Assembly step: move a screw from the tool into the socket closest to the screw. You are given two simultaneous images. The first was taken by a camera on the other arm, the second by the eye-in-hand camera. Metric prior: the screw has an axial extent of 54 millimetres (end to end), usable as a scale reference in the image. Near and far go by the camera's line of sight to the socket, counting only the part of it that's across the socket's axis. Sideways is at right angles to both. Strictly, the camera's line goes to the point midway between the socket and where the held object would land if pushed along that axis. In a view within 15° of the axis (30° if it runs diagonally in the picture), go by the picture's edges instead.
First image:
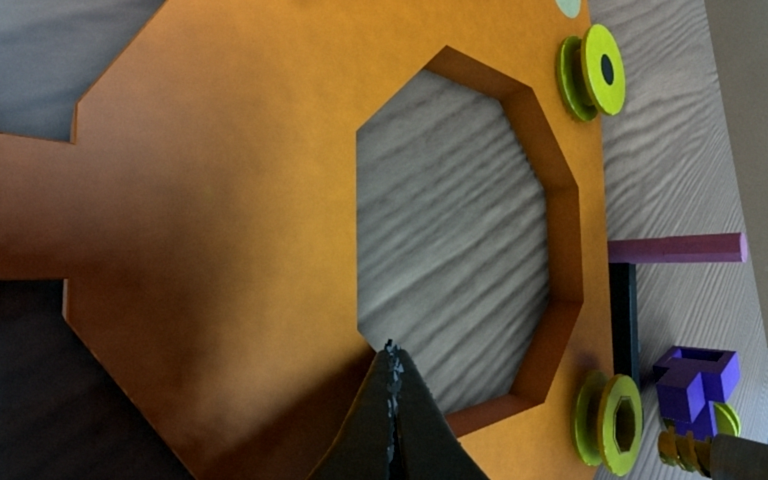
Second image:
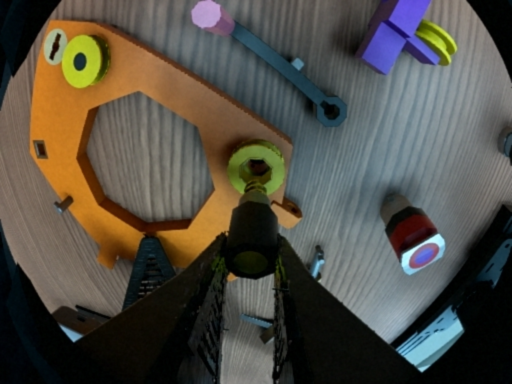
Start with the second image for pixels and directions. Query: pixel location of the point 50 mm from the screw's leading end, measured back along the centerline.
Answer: (251, 256)
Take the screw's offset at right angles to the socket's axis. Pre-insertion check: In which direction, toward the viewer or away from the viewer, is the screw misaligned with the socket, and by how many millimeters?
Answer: Away from the viewer, 3.1 mm
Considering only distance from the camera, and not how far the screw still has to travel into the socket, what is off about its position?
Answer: It is too far from the camera
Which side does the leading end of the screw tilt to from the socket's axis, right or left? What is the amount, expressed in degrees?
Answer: left, 1°
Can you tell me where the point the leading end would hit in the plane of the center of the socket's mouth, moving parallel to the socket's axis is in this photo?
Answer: (256, 177)
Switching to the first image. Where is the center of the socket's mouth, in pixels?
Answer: (625, 424)
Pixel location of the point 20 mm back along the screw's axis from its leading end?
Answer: (739, 465)
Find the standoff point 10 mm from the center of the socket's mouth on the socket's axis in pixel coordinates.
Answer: (657, 432)
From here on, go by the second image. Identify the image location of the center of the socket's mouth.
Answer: (255, 173)
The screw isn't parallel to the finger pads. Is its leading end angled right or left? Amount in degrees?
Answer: 0°
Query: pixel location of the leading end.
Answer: (255, 187)
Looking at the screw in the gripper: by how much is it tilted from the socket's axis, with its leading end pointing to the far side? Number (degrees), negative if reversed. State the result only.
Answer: -1
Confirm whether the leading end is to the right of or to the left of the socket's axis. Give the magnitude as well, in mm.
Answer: right, 0.7 mm
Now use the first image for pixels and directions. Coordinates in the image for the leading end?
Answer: (661, 443)
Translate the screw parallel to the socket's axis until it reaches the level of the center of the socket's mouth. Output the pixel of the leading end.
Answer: (623, 432)
